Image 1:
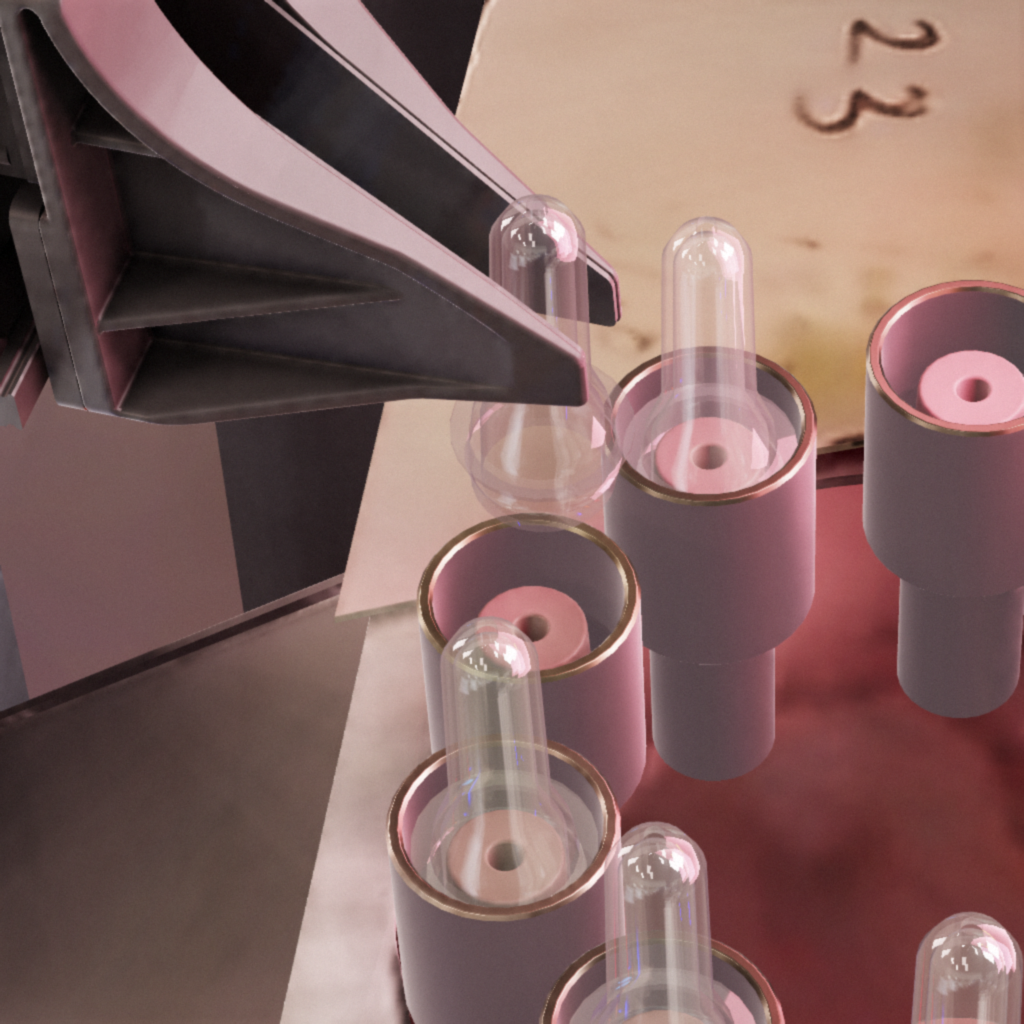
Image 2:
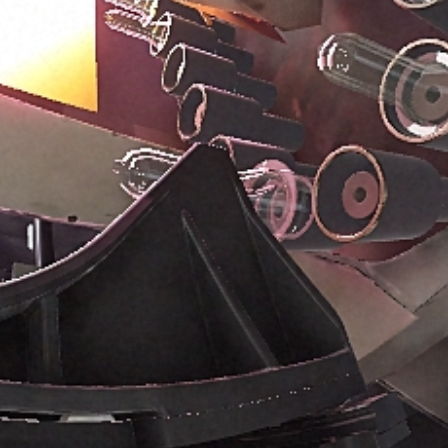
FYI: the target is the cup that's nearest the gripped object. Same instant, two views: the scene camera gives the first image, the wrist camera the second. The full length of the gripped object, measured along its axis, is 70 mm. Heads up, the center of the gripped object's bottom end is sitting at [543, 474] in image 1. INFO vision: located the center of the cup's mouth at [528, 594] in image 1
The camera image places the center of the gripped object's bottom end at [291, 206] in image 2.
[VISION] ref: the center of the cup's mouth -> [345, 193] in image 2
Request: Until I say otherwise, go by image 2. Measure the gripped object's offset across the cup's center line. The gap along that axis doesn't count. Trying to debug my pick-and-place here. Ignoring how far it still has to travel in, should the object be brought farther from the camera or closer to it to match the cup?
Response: Closer
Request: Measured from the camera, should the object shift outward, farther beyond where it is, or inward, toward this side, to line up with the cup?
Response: Inward
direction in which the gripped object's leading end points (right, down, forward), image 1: [0.02, 0.61, 0.79]
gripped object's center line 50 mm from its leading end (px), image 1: [538, 284]
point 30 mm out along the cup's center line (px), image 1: [520, 478]
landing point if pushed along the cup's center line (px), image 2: [326, 209]
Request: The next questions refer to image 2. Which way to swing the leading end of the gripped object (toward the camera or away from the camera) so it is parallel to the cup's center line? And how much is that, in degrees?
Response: toward, 1°
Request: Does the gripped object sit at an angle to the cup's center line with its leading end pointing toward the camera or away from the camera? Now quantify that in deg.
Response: away, 1°
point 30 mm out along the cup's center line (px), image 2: [287, 188]
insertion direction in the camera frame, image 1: [0.05, 0.66, 0.75]
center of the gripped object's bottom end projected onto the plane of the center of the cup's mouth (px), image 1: [548, 545]
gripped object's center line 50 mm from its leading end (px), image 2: [173, 182]
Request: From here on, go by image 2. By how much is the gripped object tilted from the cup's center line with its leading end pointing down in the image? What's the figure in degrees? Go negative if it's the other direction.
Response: 4
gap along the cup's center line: 18.7 mm
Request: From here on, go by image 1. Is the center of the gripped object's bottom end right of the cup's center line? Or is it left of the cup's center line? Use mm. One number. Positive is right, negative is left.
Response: 4.1
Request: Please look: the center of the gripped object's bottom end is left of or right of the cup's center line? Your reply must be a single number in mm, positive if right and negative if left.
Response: 4.1
